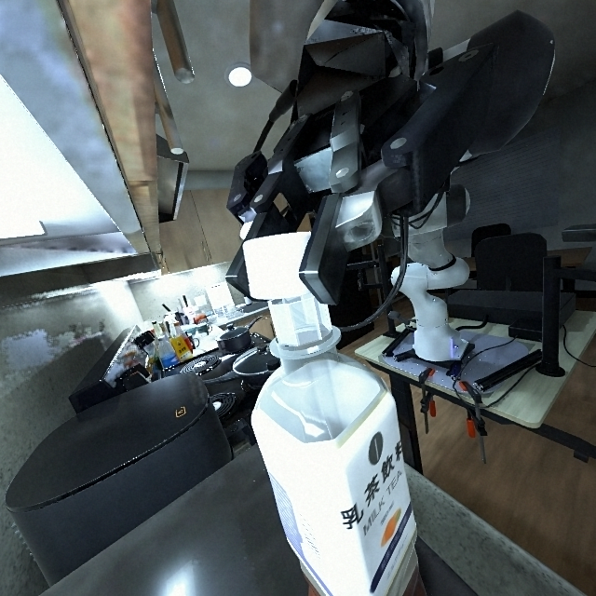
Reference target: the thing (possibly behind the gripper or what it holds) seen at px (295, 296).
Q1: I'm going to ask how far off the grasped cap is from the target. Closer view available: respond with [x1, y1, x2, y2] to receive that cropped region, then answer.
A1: [220, 210, 340, 330]
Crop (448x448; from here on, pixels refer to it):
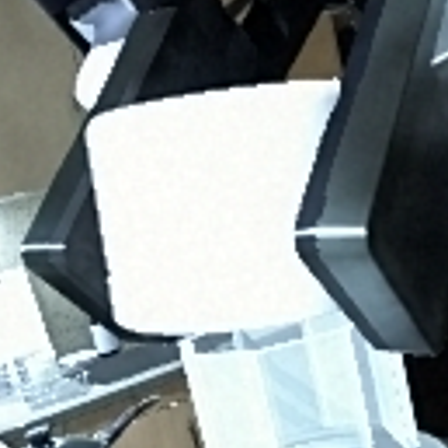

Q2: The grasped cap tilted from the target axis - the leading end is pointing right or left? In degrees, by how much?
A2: 6° left

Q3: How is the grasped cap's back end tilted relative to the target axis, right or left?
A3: Right

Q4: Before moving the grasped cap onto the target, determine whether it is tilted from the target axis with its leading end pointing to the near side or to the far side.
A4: Far side

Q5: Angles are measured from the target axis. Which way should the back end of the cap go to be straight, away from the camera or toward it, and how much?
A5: Away from the camera, 2 degrees.

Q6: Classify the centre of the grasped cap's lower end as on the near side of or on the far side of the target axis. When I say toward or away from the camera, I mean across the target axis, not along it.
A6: Near side

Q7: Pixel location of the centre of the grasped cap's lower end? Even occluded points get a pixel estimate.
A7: [258, 297]

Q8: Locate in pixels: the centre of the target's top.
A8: [280, 322]

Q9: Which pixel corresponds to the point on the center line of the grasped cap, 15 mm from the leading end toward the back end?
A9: [239, 162]

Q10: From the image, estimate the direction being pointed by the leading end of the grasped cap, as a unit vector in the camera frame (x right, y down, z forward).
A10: [0.12, 0.97, 0.23]

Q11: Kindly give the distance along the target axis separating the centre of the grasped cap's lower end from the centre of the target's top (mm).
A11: 4.2

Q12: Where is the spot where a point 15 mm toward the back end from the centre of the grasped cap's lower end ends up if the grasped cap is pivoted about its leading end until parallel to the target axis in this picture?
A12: [226, 164]

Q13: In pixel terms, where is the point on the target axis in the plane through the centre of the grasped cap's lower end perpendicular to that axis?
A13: [272, 288]

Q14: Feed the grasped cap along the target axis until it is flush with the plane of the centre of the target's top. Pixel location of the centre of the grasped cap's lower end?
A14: [266, 333]
